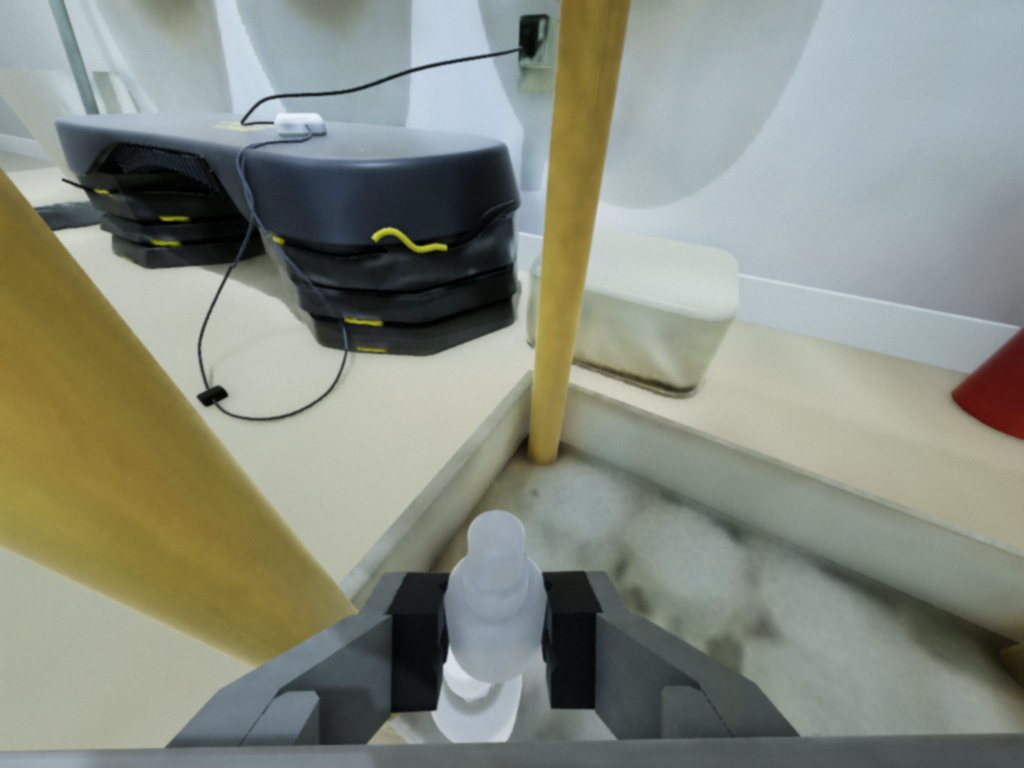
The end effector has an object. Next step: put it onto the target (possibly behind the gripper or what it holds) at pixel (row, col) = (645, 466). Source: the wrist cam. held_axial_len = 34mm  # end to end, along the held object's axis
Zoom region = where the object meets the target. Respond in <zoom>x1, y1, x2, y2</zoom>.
<zoom>370, 478, 660, 768</zoom>
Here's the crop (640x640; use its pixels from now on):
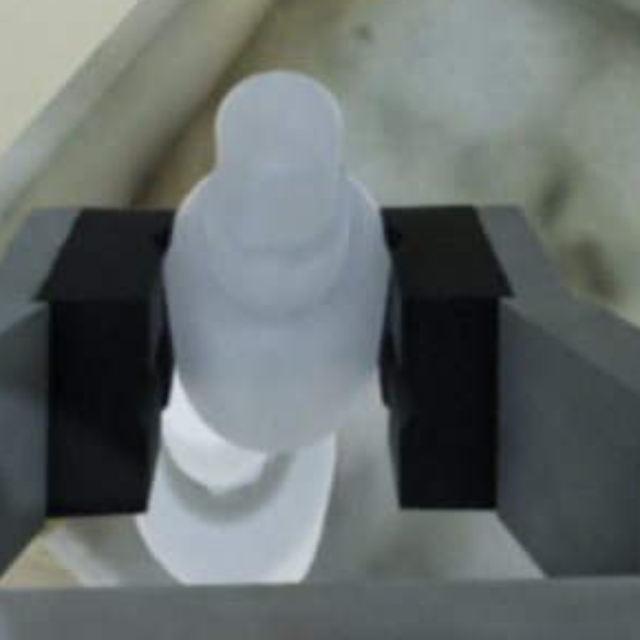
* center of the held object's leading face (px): x=277, y=325
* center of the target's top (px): x=212, y=370
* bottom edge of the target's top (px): x=206, y=449
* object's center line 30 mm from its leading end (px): x=278, y=145
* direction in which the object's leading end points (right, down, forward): [-0.03, 0.87, 0.50]
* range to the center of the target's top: 13.1 cm
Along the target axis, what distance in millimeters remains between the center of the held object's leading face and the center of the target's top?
Unclear when looking along the axis: probably 24 to 38 mm. A look from the side would settle it.
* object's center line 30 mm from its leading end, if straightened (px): x=272, y=214
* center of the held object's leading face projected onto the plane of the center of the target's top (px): x=280, y=395
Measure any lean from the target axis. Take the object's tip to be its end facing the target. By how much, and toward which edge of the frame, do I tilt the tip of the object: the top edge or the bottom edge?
11° toward the top edge
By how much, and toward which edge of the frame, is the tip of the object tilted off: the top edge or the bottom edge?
11° toward the bottom edge
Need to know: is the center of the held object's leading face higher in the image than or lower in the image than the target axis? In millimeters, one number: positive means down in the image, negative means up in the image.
3
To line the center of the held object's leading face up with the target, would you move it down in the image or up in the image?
up
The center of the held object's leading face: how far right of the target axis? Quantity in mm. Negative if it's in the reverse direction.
9
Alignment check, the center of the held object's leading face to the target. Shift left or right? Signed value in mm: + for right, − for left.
-9
